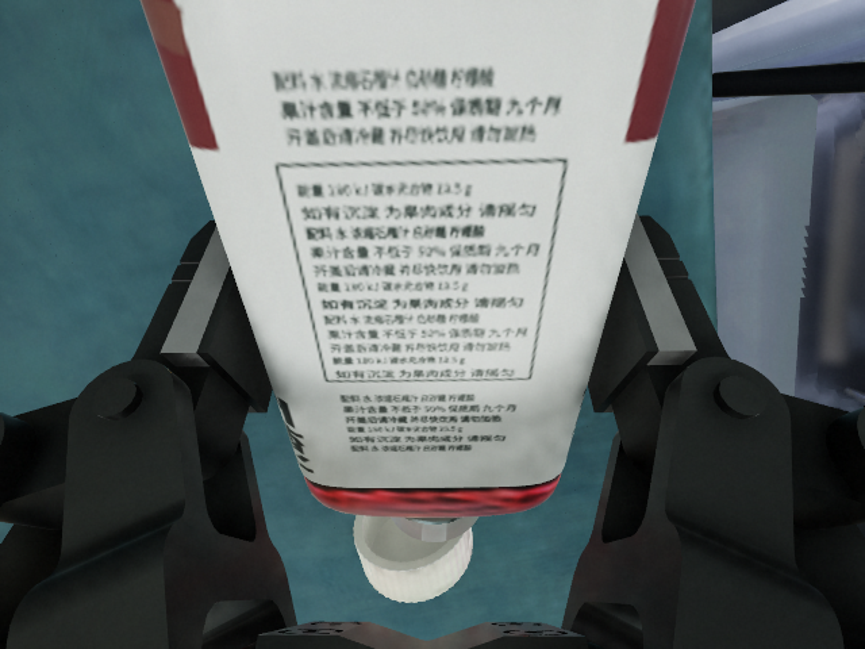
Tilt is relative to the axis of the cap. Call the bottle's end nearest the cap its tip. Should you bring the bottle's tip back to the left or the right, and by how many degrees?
The right, 5°

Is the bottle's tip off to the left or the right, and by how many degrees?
The left, 5°

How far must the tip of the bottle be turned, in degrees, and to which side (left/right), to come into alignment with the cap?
5 degrees, right

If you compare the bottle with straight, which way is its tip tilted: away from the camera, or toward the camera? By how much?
Away from the camera, 14 degrees

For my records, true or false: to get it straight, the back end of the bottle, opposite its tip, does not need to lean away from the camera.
False

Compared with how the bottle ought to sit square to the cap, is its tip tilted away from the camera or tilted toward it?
Away from the camera

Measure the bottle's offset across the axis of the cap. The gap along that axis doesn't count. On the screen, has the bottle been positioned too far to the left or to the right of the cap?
It has been positioned too far to the right.

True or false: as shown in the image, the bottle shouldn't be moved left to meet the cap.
False
